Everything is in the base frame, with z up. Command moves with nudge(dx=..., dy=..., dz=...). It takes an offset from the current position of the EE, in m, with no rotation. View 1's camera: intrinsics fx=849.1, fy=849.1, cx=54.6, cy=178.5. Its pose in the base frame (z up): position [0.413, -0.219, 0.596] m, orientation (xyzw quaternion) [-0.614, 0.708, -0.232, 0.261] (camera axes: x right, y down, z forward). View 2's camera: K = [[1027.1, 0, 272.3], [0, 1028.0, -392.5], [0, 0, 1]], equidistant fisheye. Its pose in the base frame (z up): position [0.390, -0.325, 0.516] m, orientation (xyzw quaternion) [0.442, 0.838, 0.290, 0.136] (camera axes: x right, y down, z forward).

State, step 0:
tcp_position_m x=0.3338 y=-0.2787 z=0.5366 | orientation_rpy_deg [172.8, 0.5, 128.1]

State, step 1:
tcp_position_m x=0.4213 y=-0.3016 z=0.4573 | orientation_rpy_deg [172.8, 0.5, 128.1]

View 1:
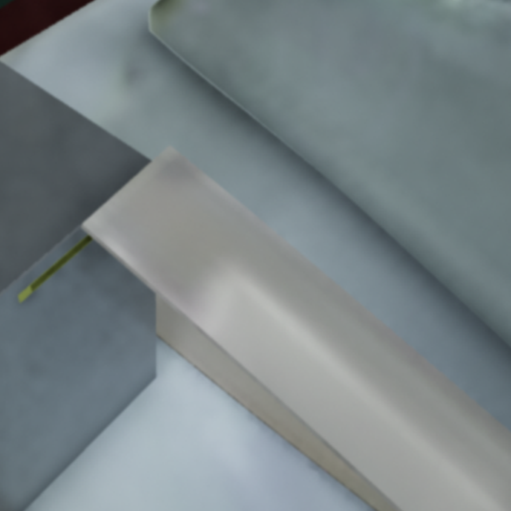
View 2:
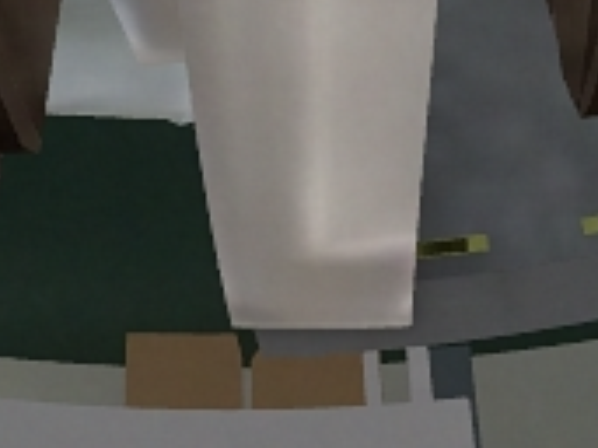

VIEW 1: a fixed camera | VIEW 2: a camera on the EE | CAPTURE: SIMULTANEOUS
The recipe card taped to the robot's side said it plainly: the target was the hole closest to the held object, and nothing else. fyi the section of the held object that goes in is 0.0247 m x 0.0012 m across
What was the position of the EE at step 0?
x=0.3338 y=-0.2787 z=0.5366
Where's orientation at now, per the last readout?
[172.8, 0.5, 128.1]
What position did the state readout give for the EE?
x=0.4213 y=-0.3016 z=0.4573
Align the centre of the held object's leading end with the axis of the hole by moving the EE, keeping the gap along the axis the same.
nudge(dx=-0.0056, dy=0.0073, dz=-0.0114)
